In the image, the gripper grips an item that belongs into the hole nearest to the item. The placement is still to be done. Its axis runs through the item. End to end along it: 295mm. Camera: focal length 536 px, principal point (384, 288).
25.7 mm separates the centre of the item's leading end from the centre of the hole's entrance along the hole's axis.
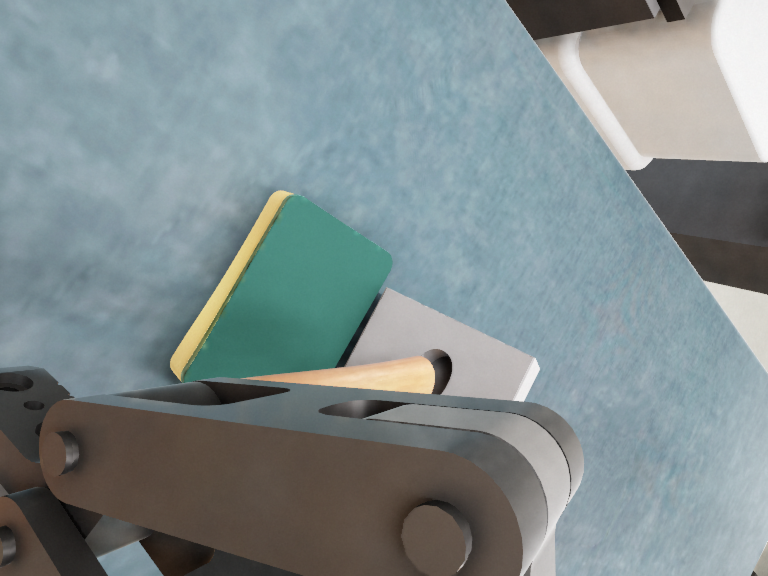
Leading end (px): (415, 383)
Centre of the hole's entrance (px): (429, 375)
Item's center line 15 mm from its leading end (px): (400, 387)
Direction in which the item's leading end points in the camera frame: [0.51, 0.04, 0.86]
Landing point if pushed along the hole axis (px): (428, 388)
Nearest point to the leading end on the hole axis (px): (417, 369)
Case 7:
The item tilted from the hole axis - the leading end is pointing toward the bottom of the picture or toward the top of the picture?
Up
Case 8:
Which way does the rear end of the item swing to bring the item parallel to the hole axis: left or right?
Right
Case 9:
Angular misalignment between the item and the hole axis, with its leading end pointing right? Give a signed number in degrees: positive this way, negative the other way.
+13
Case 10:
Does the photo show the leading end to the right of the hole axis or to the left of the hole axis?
Left
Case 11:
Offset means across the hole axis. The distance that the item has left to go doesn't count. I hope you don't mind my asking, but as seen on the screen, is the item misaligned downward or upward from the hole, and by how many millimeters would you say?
Downward, 6.9 mm
